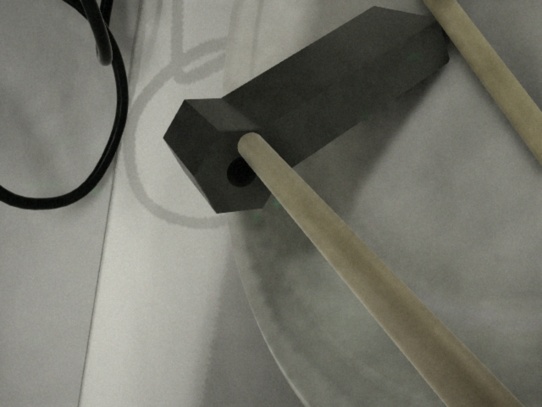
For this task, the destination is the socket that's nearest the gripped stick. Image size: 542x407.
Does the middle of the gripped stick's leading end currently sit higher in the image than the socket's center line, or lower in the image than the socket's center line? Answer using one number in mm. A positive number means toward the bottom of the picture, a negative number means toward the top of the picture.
-9.9
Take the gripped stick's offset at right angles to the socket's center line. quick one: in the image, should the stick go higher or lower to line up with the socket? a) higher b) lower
b
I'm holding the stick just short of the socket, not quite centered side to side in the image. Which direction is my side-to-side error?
Leftward.
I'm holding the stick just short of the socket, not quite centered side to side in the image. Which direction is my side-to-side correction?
Rightward.
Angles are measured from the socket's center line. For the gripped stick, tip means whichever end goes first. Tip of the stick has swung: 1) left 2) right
2
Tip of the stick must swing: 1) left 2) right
1
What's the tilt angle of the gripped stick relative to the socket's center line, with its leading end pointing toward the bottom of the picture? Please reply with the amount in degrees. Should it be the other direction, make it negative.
-1
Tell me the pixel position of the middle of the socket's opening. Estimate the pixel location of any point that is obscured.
(242, 172)
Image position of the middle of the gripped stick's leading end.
(249, 144)
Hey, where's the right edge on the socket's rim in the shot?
(257, 169)
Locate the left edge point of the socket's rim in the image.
(226, 174)
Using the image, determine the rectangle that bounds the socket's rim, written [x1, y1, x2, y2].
[226, 156, 257, 187]
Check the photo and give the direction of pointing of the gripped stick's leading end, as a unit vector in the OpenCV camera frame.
[-0.33, -0.42, 0.84]
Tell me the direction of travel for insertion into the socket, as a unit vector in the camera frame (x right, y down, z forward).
[-0.39, -0.39, 0.83]
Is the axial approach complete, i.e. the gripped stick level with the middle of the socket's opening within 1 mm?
no
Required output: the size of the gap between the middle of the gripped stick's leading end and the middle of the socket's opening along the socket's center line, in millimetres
9.9
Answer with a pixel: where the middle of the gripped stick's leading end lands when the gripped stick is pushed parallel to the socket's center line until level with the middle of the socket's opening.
(233, 130)
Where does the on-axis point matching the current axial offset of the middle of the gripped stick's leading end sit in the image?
(258, 188)
